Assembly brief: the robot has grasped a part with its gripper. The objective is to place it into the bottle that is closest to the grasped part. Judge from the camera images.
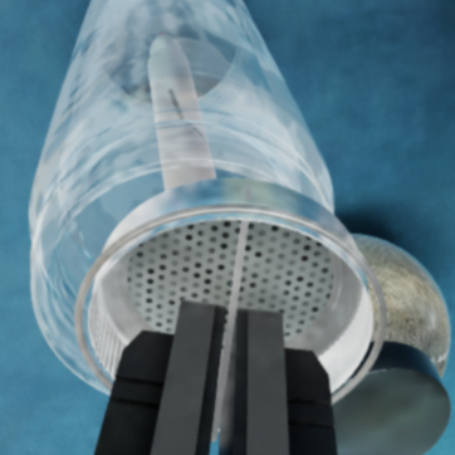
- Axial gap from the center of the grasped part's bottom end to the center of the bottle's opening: 5.1 mm
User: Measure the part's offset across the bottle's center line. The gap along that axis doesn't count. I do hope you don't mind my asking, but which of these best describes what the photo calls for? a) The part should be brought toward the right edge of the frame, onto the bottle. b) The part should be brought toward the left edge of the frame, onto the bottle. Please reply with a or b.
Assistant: b
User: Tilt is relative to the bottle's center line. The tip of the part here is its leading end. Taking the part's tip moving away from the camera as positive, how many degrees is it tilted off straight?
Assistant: -5°
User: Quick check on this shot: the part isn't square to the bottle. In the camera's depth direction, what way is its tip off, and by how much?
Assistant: Toward the camera, 5°
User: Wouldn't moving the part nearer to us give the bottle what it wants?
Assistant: No
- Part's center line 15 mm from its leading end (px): x=230, y=342
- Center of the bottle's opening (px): x=189, y=298
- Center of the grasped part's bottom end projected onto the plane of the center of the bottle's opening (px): x=227, y=265
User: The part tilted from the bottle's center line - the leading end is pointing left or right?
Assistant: Right
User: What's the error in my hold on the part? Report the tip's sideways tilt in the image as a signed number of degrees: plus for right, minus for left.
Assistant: 6°
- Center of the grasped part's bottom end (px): x=230, y=281
